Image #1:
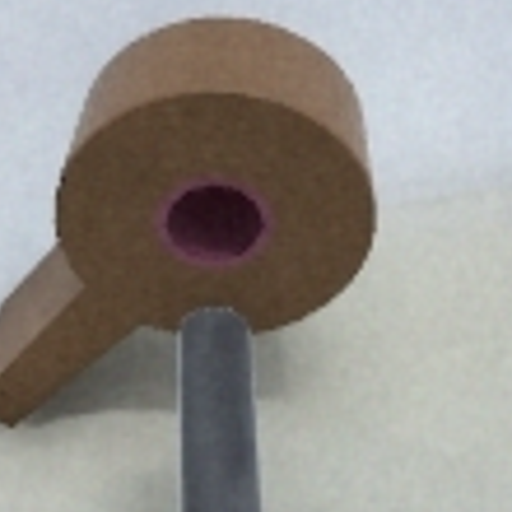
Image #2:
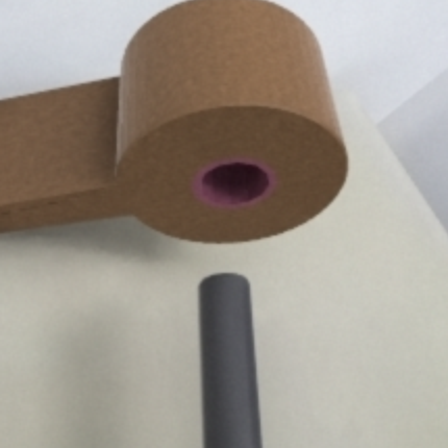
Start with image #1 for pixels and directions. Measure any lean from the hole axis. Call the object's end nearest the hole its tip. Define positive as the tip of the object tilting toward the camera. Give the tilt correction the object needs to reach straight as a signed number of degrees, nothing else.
-6
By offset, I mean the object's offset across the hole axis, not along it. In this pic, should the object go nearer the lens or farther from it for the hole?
Nearer
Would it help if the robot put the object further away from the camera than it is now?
No
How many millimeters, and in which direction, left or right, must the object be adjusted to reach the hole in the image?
1.1 mm, left
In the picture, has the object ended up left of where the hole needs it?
No
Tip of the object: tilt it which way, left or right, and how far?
4° to the right
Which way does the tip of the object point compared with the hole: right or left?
Left
